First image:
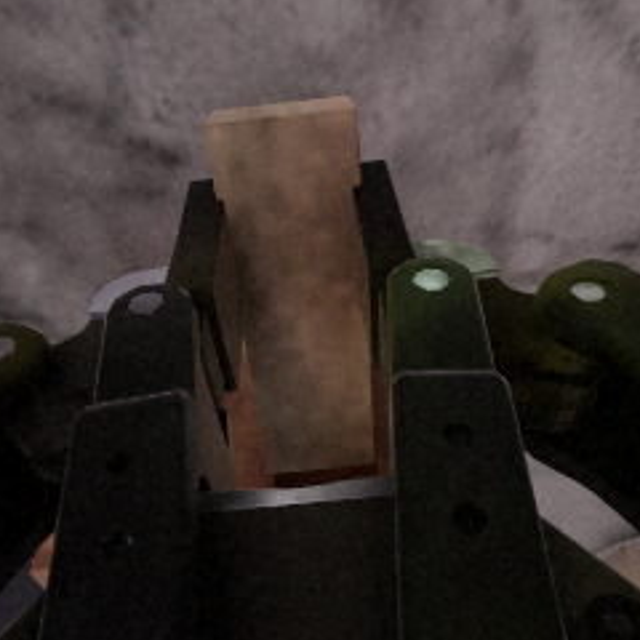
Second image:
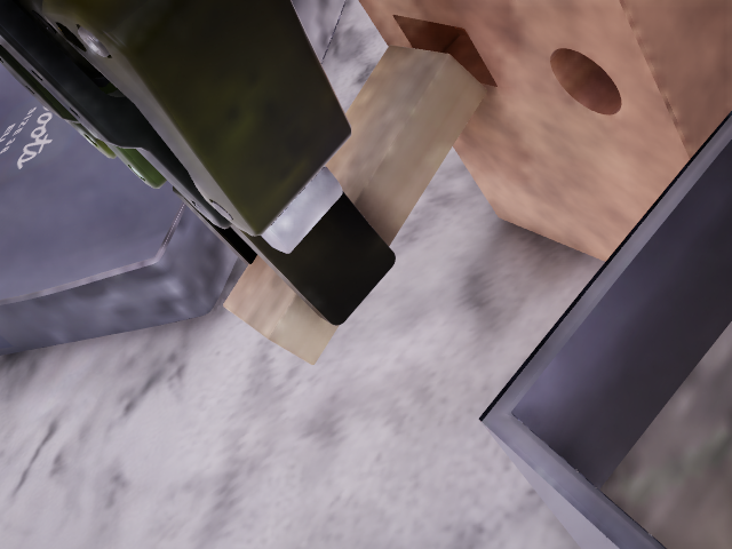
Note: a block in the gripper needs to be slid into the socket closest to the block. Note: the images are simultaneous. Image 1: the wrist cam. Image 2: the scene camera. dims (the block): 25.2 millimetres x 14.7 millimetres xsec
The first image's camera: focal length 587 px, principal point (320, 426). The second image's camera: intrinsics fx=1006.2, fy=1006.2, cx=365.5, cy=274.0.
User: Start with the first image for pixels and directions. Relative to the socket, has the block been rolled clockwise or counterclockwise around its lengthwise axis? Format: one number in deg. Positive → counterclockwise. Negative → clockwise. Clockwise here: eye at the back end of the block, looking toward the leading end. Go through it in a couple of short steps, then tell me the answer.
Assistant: Across its leading end, its midline runs from (269, 456) to (371, 445)
Matched to the socket, that would run from (270, 453) to (371, 447)
So it's rolled about 4° counterclockwise
Answer: 4
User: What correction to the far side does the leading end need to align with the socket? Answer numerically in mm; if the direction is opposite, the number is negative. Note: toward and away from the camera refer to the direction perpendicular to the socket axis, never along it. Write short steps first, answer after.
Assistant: The first image: leading end at (320, 450), socket at (323, 465)
The second image: leading end at (437, 66), socket at (443, 49)
Let g be the gap along the axis, d the offset away from the first image's camera, and s the offset to the right in the first image
s ≈ -0.3 mm
In the first image it looks 3.7 mm out along the axis: 0.6 g + 0.8 d = 3.7
In the second image it looks 3.7 mm out along the axis: 0.92 g + 0.17 d + 0.34 s = 3.7
Solving: g = 3.8 mm, d = 1.8 mm
Answer: -1.8
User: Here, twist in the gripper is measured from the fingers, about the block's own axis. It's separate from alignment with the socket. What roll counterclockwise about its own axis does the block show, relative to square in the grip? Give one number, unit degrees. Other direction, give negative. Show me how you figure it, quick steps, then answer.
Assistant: Across its leading end, its midline runs from (269, 456) to (371, 445)
Square in the fingers, that would run from (270, 455) to (371, 446)
So it's rolled about 1° counterclockwise
Answer: 1
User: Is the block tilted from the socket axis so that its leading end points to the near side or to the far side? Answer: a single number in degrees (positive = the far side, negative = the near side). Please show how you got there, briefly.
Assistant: If it were straight, the block would be seen about 39° from end-on
It's seen about 51° from end-on
Its back end leans 51 - 39 = 12° to the far side, so its leading end points to the near side
Answer: -12
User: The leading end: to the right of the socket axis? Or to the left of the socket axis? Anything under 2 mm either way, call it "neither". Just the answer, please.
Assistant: neither
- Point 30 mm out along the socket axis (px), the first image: (313, 380)
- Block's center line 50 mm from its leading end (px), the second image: (325, 243)
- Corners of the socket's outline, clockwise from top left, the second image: (391, 14), (464, 28), (498, 87), (425, 68)
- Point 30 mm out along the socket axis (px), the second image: (359, 137)
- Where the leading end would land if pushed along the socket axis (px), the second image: (448, 55)
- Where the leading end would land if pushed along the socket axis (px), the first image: (321, 460)
